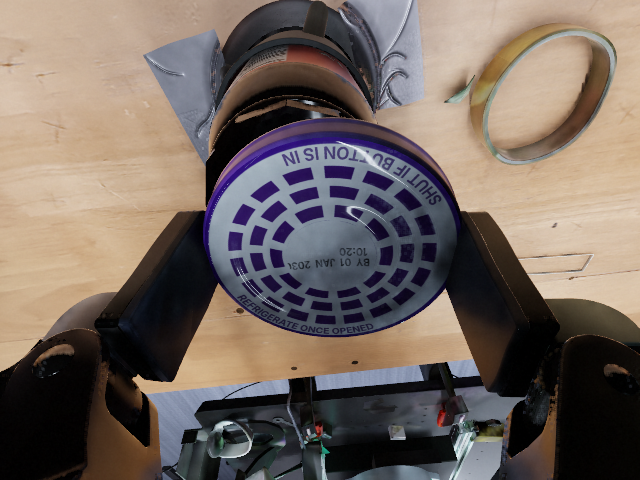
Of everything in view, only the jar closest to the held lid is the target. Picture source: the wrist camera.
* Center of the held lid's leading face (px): [331, 241]
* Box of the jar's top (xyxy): [204, 106, 385, 265]
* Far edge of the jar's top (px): [301, 266]
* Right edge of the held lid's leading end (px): [454, 241]
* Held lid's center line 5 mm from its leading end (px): [331, 252]
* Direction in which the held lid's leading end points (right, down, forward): [0.04, -0.60, 0.80]
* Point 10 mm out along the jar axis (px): [295, 216]

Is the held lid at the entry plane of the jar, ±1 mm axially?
No
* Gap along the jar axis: 24 mm
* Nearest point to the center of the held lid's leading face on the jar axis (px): [295, 243]
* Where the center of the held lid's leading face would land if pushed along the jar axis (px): [325, 197]

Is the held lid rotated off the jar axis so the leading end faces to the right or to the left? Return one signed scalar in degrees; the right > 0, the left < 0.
5

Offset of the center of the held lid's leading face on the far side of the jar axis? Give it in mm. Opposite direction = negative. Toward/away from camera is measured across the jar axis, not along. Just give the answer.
0

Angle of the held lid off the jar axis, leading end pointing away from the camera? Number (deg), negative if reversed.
1
